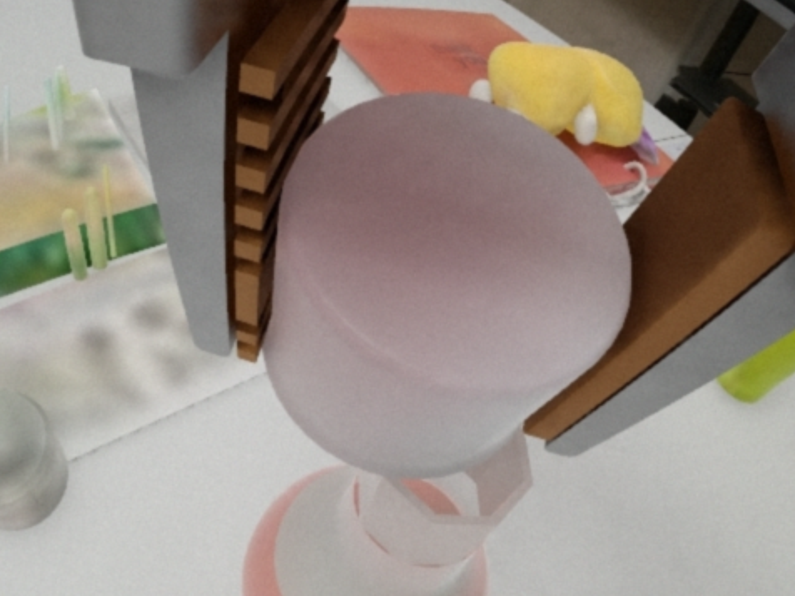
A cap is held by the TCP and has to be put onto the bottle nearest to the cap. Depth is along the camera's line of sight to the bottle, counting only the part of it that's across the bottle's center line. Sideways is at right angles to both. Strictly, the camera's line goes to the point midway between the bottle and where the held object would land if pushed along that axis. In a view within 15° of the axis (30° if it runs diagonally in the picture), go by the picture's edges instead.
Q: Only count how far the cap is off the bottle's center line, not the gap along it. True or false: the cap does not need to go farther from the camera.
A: False
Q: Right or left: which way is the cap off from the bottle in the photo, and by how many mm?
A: Left, 12.4 mm
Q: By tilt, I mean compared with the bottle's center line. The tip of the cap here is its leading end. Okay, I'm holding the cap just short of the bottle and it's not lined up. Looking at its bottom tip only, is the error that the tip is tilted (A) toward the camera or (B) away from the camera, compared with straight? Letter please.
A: B
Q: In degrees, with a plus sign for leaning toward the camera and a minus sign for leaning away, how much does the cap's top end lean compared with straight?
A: +12°
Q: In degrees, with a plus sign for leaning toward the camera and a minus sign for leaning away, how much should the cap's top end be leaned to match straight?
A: -12°
